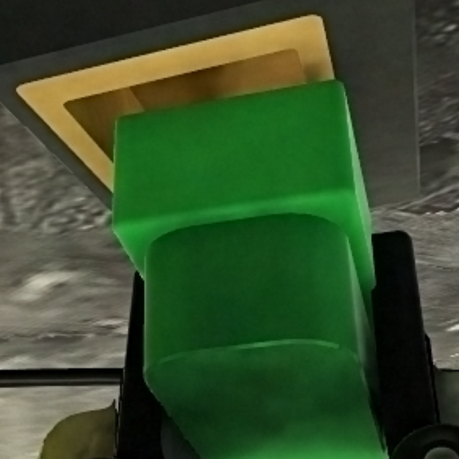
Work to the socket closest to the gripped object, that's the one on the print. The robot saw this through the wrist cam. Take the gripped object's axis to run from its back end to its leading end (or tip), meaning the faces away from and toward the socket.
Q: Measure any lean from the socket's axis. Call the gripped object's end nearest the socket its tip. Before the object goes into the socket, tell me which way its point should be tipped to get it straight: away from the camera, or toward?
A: Toward
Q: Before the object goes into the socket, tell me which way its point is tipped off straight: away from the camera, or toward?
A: Away
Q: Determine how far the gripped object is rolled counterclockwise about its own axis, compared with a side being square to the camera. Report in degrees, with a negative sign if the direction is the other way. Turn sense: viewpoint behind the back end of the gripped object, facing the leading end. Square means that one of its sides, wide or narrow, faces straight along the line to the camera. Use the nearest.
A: +9
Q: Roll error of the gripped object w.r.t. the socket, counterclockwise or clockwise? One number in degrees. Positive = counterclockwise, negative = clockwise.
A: +1
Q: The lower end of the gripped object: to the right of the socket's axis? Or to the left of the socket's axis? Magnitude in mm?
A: 5.7 mm right
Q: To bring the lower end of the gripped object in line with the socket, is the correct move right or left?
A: left
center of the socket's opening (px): [220, 154]
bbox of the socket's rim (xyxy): [60, 46, 337, 227]
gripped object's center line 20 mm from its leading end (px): [274, 332]
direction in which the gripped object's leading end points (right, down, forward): [0.00, -0.86, 0.52]
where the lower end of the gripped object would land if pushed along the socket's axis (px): [256, 153]
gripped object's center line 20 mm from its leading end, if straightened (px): [290, 342]
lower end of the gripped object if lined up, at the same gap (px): [231, 220]
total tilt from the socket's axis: 16 degrees
